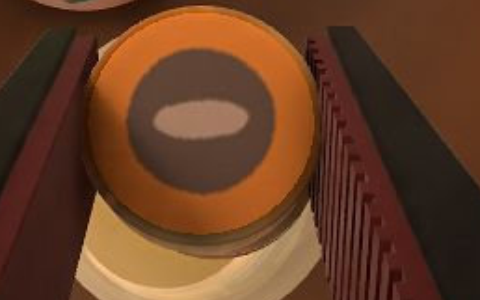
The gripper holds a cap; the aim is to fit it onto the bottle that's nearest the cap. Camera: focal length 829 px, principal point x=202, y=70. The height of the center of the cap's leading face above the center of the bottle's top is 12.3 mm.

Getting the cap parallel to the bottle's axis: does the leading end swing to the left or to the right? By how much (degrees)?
Left, 6°
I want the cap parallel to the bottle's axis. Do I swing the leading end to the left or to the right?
Left
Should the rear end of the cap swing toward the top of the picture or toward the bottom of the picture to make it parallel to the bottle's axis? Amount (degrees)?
Down, 5°
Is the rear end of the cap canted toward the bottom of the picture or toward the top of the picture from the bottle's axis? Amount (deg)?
Up, 5°
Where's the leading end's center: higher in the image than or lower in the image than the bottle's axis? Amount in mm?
Higher, 0.2 mm
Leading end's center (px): x=202, y=139
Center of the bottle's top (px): x=220, y=148
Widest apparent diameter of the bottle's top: 210 px
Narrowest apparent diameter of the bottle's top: 202 px
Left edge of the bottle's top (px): x=114, y=147
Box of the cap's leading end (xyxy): [90, 33, 314, 253]
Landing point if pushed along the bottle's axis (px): x=194, y=147
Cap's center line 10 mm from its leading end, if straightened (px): x=209, y=131
